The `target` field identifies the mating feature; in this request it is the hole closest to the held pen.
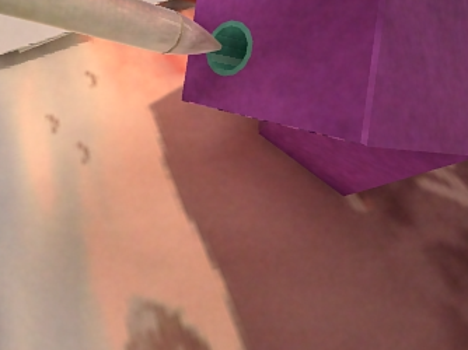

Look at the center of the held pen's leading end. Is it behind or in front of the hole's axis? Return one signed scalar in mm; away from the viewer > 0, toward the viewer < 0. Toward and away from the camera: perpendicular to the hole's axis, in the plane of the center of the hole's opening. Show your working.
Leading end at [219, 47], hole at [227, 48]
Gap along the axis ≈ 2.6 mm
Pushed straight in, it lands at [227, 48]
Its miss has a component of 0.2 px away from the viewer
Scale that way ≈ 3.08 px/mm
Offset = 0.2 / 3.08 = 0.1 mm
Final answer: 0.1

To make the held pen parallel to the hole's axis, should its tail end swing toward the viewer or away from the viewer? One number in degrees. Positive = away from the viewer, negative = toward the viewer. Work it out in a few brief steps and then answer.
If it were straight, the held pen would be seen about 45° from end-on
It's seen about 41° from end-on
Its tail end leans 45 - 41 = 4° toward the viewer, so its leading end points away from the viewer
Final answer: 4

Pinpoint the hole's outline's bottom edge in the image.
[221, 70]

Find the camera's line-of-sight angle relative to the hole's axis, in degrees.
44 degrees

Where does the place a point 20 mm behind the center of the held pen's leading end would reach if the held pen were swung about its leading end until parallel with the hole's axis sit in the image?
[154, 32]
